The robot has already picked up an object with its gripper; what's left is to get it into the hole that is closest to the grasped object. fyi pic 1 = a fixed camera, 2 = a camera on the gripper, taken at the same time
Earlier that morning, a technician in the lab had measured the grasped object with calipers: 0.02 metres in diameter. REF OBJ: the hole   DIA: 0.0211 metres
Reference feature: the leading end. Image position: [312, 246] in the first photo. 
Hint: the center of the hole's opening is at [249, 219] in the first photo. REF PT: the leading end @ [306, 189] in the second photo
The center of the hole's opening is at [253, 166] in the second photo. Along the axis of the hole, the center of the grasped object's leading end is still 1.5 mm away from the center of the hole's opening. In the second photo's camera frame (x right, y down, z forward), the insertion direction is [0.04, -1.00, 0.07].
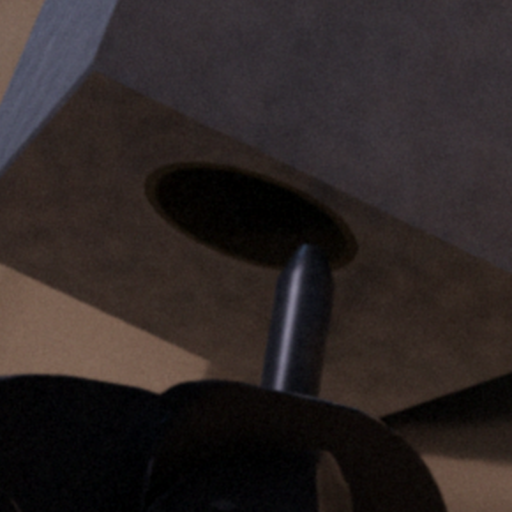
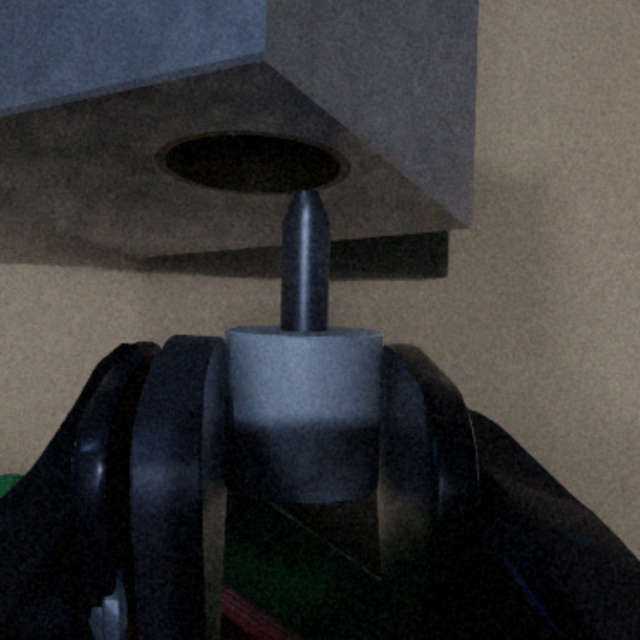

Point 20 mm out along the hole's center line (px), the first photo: [190, 389]
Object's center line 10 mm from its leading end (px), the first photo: [297, 338]
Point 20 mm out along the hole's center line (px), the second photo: [245, 332]
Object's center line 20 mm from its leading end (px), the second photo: [303, 350]
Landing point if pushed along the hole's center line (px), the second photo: [307, 177]
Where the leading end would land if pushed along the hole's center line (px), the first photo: [316, 233]

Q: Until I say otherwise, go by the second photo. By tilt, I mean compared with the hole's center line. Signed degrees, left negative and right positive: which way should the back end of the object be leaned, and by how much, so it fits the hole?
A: -2°

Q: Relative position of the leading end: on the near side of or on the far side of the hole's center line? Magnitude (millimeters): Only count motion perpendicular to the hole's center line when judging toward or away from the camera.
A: 3 mm to the far side

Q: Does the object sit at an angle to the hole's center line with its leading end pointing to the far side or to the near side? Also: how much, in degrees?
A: 12° to the near side

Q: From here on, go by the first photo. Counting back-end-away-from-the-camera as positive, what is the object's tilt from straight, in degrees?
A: 8 degrees
